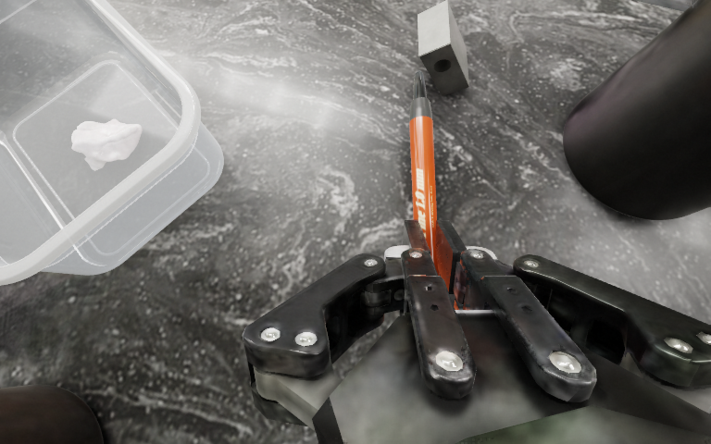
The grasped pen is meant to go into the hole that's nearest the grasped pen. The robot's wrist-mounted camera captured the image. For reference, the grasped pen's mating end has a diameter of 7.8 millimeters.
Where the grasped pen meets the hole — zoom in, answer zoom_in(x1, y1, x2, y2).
zoom_in(390, 20, 500, 130)
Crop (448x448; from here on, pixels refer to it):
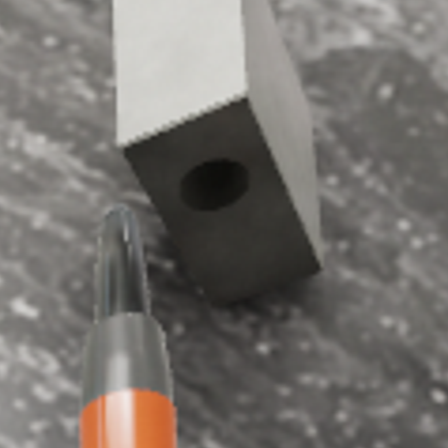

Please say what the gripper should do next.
Shift the grasped pen 14.5 mm to the right and 6.3 mm further from the camera. Then guide it straight in.

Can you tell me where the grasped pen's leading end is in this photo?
(118,207)

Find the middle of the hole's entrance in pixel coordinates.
(213,185)

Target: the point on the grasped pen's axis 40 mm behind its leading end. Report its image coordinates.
(128,438)

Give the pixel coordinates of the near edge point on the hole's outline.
(214,160)

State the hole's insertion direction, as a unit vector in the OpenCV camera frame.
[0.02, -0.96, 0.27]

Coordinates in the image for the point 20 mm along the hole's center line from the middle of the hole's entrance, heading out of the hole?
(220,295)

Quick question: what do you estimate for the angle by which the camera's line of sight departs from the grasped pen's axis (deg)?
50°

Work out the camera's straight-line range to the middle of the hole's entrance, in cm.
23.2 cm

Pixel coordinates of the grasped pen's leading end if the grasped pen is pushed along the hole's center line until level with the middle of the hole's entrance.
(116,172)

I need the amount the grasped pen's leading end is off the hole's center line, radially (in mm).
15.8 mm

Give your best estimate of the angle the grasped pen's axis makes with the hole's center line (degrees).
0°
